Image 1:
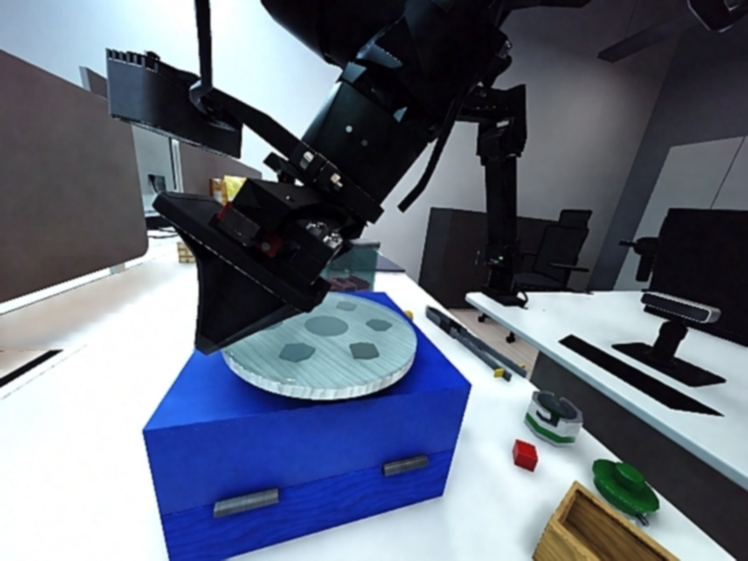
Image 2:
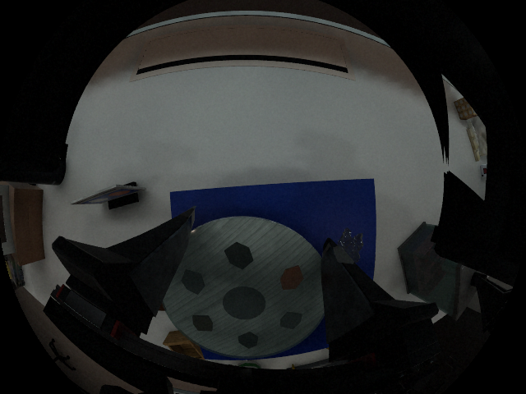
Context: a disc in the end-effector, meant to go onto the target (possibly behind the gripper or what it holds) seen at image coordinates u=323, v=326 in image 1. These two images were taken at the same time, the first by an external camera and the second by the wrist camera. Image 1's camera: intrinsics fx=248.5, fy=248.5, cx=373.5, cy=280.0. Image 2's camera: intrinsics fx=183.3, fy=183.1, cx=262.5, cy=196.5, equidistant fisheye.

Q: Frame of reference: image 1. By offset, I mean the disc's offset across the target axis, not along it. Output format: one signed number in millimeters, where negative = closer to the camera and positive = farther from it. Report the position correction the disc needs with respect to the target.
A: 33
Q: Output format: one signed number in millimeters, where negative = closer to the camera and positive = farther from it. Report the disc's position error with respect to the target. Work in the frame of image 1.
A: -33
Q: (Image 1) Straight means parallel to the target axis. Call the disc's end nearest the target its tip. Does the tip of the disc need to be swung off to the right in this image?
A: Yes.
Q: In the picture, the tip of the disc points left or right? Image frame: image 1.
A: left
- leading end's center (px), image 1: (325, 333)
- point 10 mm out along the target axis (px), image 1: (323, 315)
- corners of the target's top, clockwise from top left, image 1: (232, 291), (385, 291), (473, 384), (139, 431)
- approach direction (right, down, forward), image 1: [-0.11, 0.95, 0.29]
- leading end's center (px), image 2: (244, 299)
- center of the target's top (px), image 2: (286, 289)
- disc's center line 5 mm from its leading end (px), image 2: (244, 303)
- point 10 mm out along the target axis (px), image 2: (288, 295)
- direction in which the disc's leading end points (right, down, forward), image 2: [-0.07, -0.04, 1.00]
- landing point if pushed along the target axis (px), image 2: (244, 291)
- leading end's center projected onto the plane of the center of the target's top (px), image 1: (325, 349)
